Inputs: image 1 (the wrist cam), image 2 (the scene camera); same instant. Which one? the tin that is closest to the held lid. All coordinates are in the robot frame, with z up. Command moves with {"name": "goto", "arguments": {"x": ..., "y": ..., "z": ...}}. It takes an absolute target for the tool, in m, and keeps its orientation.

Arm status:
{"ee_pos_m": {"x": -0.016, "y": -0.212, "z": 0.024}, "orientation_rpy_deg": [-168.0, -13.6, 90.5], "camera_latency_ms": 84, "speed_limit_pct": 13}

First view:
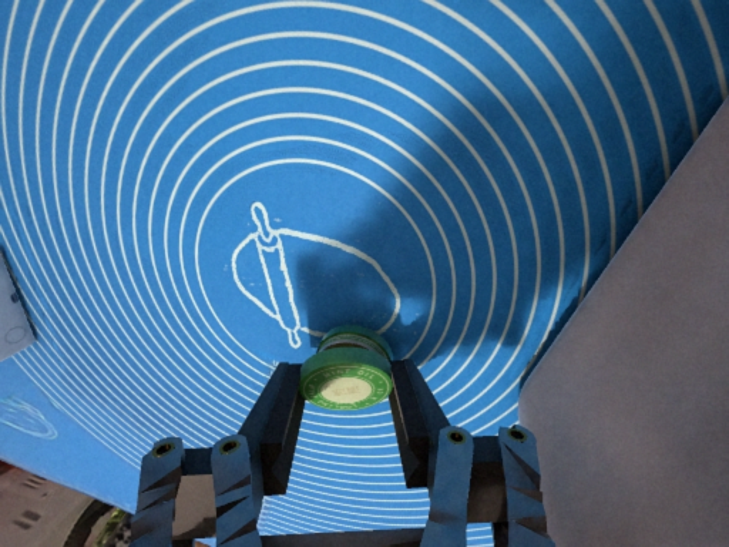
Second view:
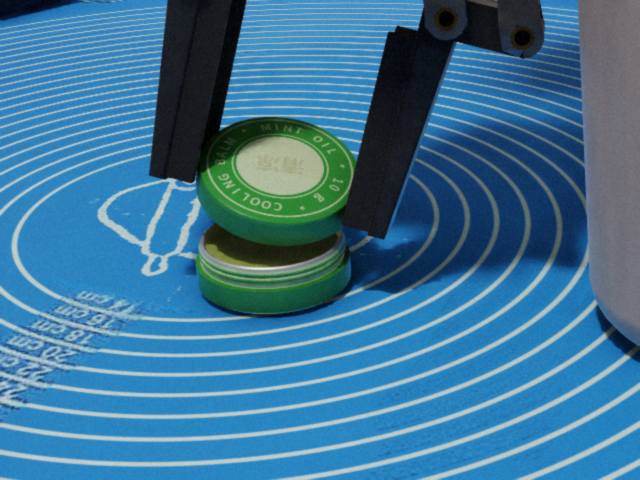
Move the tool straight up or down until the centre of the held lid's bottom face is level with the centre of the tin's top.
{"name": "goto", "arguments": {"x": -0.016, "y": -0.212, "z": 0.013}}

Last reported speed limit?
13%
